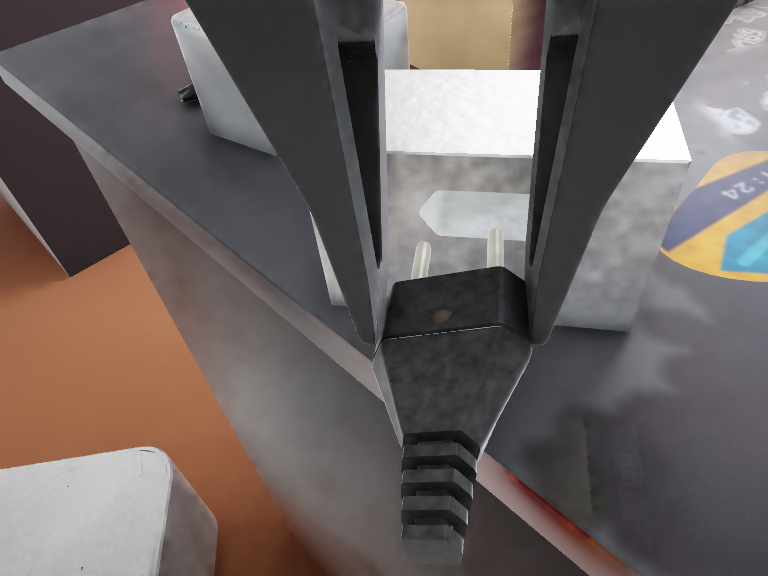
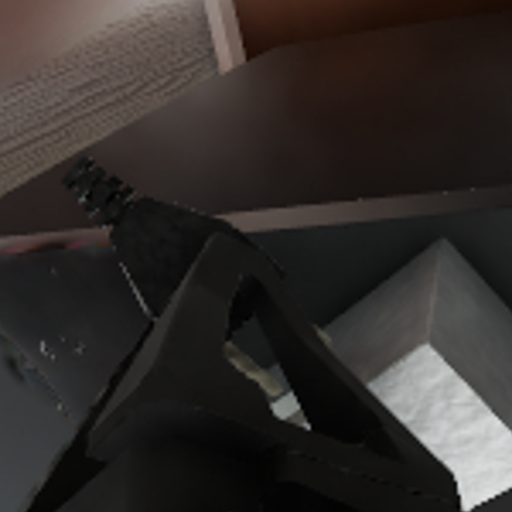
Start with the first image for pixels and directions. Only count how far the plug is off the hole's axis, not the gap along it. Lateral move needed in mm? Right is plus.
6 mm
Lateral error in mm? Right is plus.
-6 mm
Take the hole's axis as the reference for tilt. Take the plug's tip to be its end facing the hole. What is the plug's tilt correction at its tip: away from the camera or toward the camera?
The tip needs 3° toward the camera.
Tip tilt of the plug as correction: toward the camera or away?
As correction, the tip should be tilted 3° toward the camera.
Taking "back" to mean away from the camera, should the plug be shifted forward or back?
forward
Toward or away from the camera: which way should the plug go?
Toward the camera
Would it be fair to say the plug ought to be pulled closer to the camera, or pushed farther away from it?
pulled
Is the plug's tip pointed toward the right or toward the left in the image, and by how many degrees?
Toward the left, 3°
